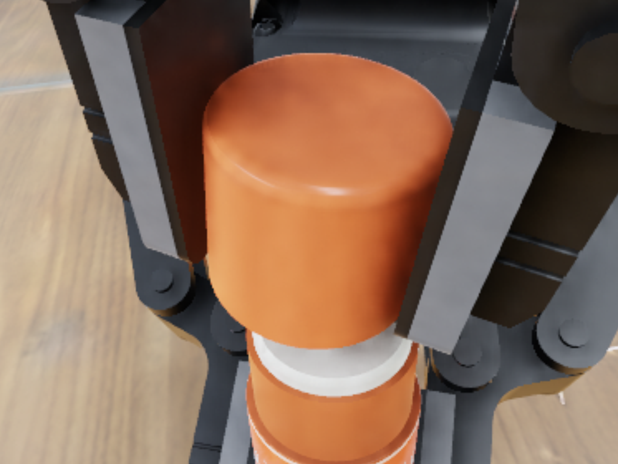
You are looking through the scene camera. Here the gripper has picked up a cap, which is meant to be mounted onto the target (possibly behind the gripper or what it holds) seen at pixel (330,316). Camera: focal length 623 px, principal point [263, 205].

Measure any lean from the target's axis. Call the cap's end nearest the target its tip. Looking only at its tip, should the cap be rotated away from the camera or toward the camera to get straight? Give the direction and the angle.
Toward the camera, 5°

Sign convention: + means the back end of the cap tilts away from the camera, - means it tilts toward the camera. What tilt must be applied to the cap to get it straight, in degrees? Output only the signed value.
+5

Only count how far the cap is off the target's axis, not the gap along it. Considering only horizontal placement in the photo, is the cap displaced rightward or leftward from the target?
It's displaced leftward.

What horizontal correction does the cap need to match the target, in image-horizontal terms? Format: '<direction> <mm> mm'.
right 2.5 mm

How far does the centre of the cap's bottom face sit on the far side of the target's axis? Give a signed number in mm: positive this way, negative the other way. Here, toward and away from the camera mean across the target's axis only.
1.0

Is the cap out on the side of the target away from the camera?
Yes

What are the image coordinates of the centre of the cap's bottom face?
[310, 263]

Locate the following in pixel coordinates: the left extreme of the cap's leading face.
[209, 258]

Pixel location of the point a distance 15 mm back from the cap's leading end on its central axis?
[320, 178]

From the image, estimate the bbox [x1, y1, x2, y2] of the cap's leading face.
[208, 195, 413, 350]

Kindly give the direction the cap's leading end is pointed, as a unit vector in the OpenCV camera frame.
[-0.03, 0.73, 0.68]

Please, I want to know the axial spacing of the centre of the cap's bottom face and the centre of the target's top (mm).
9.5

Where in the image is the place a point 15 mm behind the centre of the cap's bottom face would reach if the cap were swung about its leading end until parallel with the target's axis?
[306, 171]

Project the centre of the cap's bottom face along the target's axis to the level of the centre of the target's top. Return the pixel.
[313, 311]
